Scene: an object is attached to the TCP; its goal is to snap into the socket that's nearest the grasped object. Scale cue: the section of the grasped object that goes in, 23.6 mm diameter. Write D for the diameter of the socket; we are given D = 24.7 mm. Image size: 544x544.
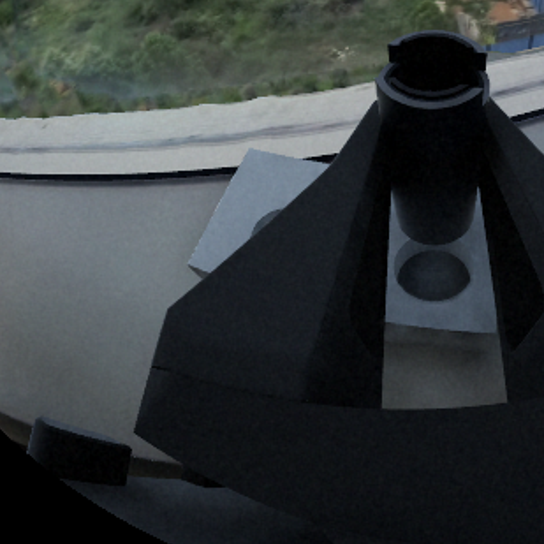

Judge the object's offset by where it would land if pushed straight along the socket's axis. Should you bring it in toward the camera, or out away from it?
In toward the camera

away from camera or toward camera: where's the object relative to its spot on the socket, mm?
away from camera, 12.7 mm

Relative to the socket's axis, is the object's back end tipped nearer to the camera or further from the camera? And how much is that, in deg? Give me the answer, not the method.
nearer, 1°
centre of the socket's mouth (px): [433, 265]
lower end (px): [435, 212]
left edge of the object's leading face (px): [395, 211]
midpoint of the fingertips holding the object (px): [432, 114]
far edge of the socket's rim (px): [433, 232]
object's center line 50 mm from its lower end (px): [433, 101]
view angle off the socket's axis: 22°
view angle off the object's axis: 28°
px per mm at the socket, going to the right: 3.3
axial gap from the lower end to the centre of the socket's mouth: 13.3 mm
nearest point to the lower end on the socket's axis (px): [433, 249]
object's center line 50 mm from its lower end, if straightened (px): [435, 98]
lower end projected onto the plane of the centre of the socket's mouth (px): [434, 231]
